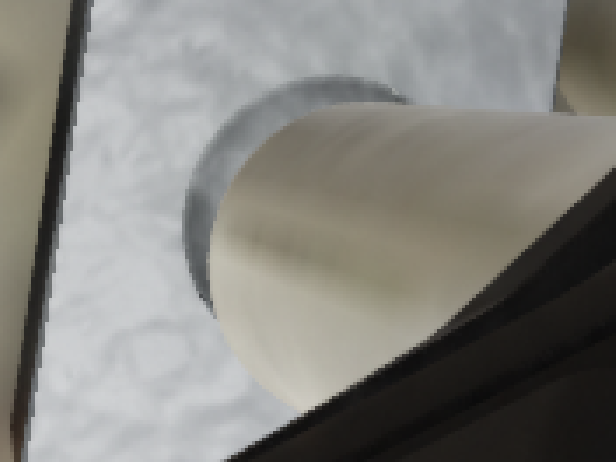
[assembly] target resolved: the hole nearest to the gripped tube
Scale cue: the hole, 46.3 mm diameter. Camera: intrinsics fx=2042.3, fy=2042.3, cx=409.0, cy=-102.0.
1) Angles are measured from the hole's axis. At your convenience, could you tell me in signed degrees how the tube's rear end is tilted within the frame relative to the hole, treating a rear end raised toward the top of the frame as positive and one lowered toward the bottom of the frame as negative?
+5°
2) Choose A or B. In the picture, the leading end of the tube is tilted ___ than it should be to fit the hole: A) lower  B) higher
A
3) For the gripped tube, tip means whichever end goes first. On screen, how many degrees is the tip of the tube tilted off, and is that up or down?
5°, down
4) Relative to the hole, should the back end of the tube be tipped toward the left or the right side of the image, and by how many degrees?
Toward the left side, 5 degrees
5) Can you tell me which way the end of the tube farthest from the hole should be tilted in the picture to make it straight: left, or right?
Left
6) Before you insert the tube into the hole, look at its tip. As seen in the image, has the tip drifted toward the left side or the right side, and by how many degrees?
The left side, 5 degrees
